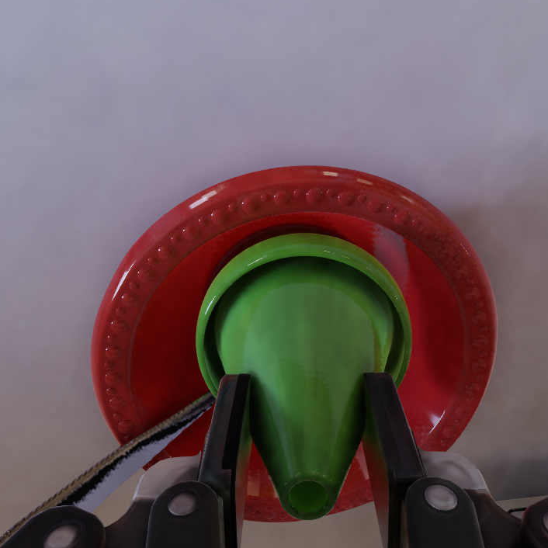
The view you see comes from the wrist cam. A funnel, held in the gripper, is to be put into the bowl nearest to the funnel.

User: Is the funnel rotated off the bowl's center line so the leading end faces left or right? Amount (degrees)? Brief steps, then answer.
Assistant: Leading end at (304, 329)
50 mm back along its center line: (307, 433)
If it were straight, that would be at (328, 444)
The difference has a component of 17.6 px left
At about 4.12 px/mm, that's 17.6 / 4.12 = 4.3 mm
Its back end leans asin(4.3 / 50) = 5° that way, so its leading end points right
So: 5° right
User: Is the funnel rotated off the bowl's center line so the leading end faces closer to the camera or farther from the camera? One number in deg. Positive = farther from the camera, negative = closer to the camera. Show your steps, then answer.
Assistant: If it were straight, the funnel would be seen about 34° from end-on
It's seen about 29° from end-on
Its back end leans 34 - 29 = 5° closer to the camera, so its leading end points farther from the camera
So: 5
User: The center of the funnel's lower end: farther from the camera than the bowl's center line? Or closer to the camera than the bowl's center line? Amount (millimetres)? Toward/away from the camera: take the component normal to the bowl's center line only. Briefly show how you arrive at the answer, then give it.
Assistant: Leading end at (304, 329), bowl at (304, 373)
Gap along the axis ≈ 6.0 mm
Pushed straight in, it lands at (302, 320)
Its miss has a component of 52.5 px closer to the camera
Scale that way ≈ 2.39 px/mm
Offset = 52.5 / 2.39 = 22.0 mm
So: 22.0 mm closer
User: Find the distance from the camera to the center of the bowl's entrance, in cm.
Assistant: 19.5 cm
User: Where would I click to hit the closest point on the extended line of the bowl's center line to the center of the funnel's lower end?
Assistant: (306, 384)
